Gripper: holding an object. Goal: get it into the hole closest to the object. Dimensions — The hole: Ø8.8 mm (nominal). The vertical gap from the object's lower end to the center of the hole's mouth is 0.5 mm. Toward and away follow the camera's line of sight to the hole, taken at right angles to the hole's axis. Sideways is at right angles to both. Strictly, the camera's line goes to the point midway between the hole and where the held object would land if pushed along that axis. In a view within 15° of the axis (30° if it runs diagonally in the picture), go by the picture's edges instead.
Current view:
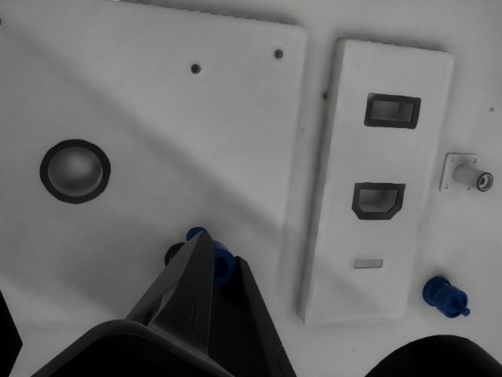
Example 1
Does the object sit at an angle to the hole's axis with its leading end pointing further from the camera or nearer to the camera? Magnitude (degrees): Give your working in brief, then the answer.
If it were straight, the object would be seen about 24° from end-on
It's seen about 25° from end-on
Its rear end leans 25 - 24 = 1° further from the camera, so its leading end points nearer to the camera
So: nearer, 1°
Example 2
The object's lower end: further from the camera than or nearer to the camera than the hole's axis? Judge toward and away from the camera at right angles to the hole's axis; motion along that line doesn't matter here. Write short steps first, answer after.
Leading end at [197, 236], hole at [181, 258]
Gap along the axis ≈ 0.5 mm
Pushed straight in, it lands at [196, 236]
Its miss has a component of 11.8 px nearer to the camera
Scale that way ≈ 2.46 px/mm
Offset = 11.8 / 2.46 = 4.8 mm
So: nearer
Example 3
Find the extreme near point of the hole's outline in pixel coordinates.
[176, 249]
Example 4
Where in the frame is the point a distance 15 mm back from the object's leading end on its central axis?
[207, 252]
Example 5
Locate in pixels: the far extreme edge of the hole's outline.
[186, 268]
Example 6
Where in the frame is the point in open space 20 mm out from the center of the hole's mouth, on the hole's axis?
[193, 281]
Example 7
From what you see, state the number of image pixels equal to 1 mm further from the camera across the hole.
2.4
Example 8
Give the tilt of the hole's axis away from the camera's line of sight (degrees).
26°
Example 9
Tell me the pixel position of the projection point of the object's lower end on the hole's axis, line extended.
[181, 259]
